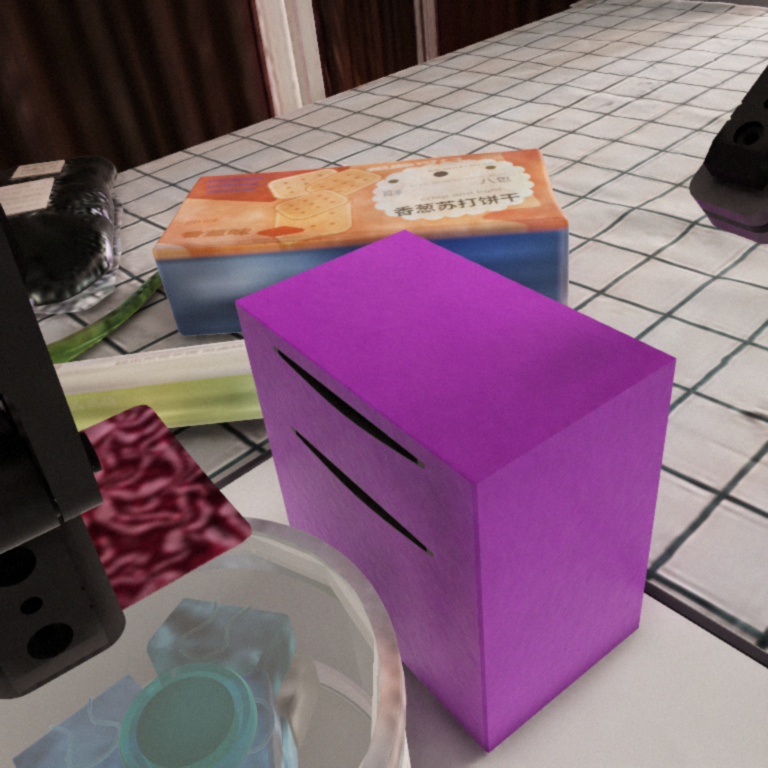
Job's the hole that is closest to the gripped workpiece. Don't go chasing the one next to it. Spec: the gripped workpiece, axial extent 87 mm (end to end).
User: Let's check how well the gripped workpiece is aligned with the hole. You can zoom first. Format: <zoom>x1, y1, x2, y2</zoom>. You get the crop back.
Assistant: <zoom>30, 200, 500, 670</zoom>
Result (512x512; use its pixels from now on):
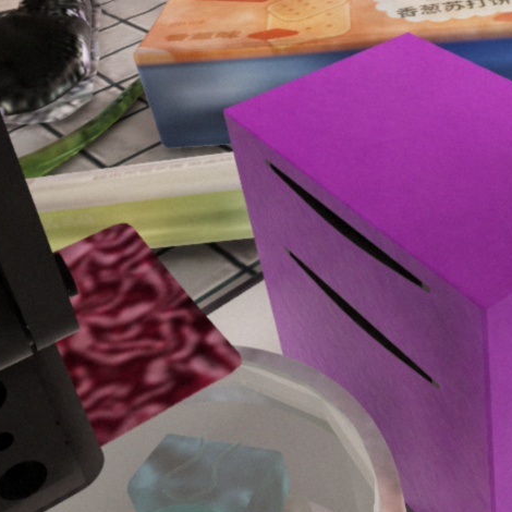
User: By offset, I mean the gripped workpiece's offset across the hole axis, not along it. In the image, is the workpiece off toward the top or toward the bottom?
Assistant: Top
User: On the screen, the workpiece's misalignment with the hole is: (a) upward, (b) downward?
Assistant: (a) upward
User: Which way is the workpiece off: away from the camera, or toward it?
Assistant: toward
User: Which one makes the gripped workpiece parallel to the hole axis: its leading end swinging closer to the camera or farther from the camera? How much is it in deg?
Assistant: 1.3° farther
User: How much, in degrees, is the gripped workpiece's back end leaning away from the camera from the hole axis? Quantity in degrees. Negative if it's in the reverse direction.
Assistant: 1.3
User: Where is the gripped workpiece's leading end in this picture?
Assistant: [181, 285]
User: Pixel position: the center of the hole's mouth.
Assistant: [339, 224]
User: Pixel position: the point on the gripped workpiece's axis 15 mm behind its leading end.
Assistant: [110, 322]
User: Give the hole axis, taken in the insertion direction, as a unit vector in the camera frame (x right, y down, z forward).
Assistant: [0.80, -0.42, 0.43]
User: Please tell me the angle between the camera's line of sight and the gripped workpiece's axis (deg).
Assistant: 80.0
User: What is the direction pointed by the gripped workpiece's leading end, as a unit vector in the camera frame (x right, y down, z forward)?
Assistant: [0.80, -0.43, 0.41]
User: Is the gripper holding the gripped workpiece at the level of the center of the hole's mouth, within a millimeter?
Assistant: No
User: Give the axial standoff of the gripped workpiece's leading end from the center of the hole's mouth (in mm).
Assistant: 36.4
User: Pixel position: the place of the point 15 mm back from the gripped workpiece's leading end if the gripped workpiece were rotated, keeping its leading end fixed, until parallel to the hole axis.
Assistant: [109, 322]
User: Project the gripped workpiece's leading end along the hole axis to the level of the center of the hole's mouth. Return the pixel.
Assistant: [334, 207]
